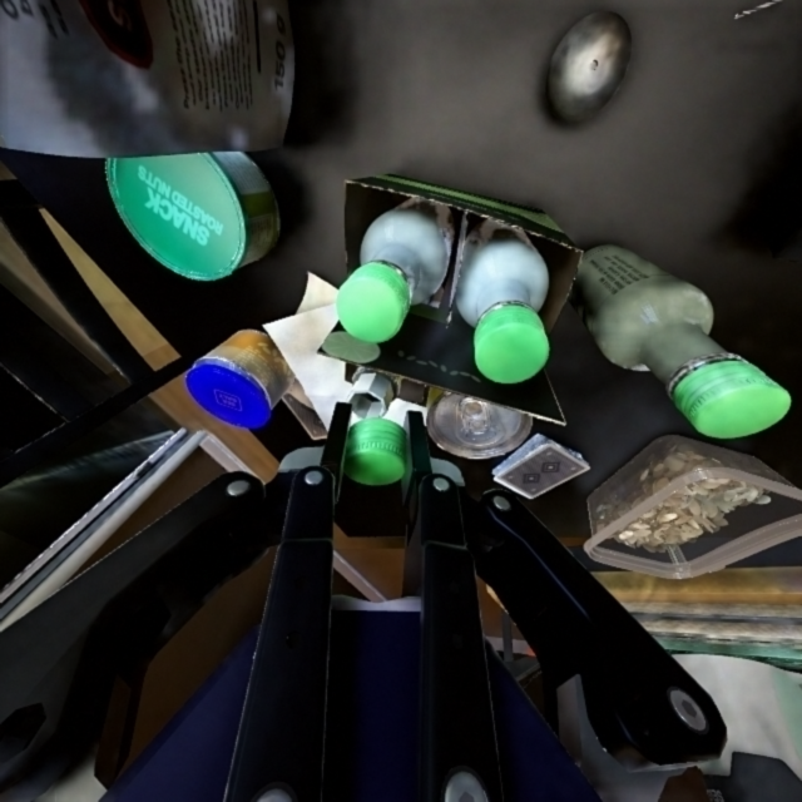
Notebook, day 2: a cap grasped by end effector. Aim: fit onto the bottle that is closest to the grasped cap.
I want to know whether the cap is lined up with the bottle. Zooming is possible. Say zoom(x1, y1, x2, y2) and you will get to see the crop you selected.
zoom(320, 370, 450, 500)
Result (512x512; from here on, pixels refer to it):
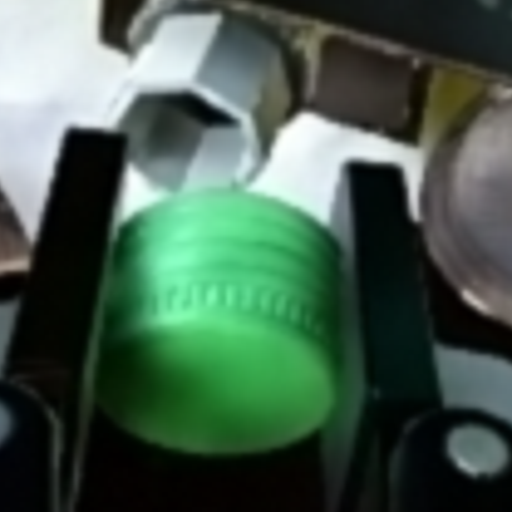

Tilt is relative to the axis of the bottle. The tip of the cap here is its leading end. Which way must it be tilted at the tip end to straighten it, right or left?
right

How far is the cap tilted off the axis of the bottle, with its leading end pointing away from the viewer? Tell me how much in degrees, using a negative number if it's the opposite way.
-1.2

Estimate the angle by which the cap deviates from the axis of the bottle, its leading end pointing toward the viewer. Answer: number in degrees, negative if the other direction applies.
1.2
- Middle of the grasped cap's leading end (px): x=226, y=257
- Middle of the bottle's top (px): x=184, y=144
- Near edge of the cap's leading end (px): x=261, y=182
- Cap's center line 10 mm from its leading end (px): x=221, y=335
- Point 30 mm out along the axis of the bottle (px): x=98, y=334
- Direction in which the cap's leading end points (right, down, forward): [-0.01, -0.71, 0.71]
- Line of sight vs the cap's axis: 51.7°
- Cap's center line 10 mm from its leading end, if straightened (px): x=201, y=327
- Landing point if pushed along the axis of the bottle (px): x=262, y=158
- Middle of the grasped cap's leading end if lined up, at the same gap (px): x=140, y=241
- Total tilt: 12.9°
